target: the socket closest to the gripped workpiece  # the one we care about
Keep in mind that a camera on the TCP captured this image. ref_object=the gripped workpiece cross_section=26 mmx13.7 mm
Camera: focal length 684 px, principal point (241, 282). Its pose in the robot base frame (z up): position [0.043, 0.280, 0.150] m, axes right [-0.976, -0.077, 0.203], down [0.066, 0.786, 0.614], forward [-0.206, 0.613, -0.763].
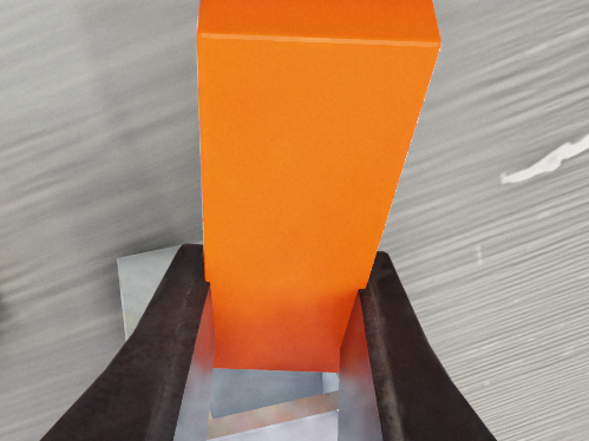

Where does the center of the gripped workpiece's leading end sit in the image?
(273, 341)
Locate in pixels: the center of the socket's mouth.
(269, 377)
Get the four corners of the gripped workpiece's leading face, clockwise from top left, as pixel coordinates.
(211, 310), (336, 314), (339, 374), (207, 369)
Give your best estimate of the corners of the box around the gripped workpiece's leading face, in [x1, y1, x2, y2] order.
[207, 310, 339, 374]
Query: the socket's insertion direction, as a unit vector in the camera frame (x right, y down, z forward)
[0.10, 0.76, 0.64]
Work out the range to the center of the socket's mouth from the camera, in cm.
14.5 cm
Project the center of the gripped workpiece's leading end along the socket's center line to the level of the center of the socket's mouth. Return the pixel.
(276, 373)
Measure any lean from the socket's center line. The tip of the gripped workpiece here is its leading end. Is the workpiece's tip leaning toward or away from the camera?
It's leaning away from the camera.
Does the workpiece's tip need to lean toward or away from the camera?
It needs to lean toward the camera.
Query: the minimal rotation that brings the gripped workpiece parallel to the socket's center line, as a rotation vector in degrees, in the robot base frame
[16, 3, 4]
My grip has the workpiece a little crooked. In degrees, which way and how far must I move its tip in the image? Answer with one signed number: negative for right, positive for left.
-6°
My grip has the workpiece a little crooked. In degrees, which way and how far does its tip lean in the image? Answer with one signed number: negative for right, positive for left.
6°
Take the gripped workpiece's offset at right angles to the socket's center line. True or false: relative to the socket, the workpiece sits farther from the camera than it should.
True
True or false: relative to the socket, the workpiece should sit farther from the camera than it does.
False
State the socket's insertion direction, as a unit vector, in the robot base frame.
[-0.18, 0.98, 0.00]
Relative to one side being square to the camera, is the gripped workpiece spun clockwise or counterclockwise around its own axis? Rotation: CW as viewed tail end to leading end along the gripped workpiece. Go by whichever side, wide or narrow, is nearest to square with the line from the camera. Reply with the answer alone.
counterclockwise
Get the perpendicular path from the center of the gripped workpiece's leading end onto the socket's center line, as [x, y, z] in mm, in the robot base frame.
[1.8, 0.3, 0.7]
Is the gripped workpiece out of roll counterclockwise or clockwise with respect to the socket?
clockwise
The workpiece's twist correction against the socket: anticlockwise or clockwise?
The twist correction is anticlockwise.
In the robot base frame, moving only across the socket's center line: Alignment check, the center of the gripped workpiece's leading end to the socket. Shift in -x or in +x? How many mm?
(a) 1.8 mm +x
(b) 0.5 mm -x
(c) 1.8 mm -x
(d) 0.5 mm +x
a
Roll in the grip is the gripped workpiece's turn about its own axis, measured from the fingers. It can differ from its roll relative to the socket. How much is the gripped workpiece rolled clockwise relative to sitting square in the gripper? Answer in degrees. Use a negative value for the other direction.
-3
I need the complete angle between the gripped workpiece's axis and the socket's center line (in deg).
17°
